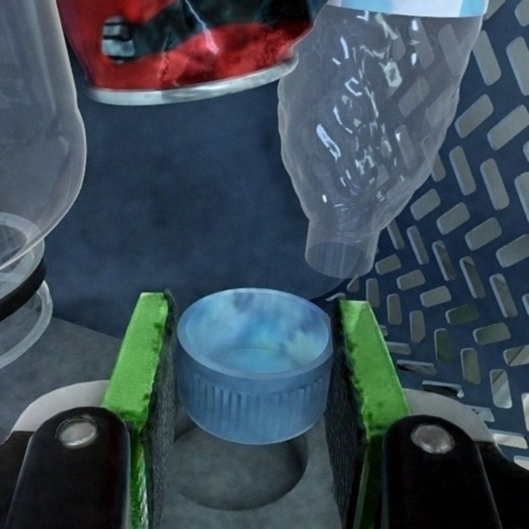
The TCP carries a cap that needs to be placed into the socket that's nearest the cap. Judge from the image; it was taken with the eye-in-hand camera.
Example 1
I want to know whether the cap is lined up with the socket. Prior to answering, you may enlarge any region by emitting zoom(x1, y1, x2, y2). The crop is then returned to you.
zoom(50, 199, 380, 529)
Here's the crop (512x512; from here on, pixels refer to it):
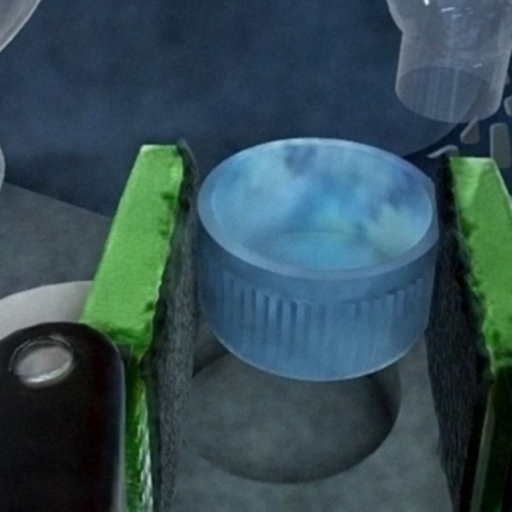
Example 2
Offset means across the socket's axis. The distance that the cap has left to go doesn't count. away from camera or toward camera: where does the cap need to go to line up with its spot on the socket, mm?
away from camera, 6.1 mm
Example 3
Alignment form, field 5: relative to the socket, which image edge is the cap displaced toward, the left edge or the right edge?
Right edge
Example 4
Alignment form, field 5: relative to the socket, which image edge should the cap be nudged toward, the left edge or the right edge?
Left edge
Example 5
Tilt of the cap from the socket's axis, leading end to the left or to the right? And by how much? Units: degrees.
0 degrees
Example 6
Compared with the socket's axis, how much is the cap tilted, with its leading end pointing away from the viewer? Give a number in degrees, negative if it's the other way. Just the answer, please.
-1
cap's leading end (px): [315, 303]
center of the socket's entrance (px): [284, 381]
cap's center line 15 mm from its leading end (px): [322, 208]
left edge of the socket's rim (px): [166, 374]
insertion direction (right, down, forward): [-0.07, 0.87, 0.48]
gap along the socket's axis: 0.0211 m
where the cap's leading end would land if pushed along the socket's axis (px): [306, 415]
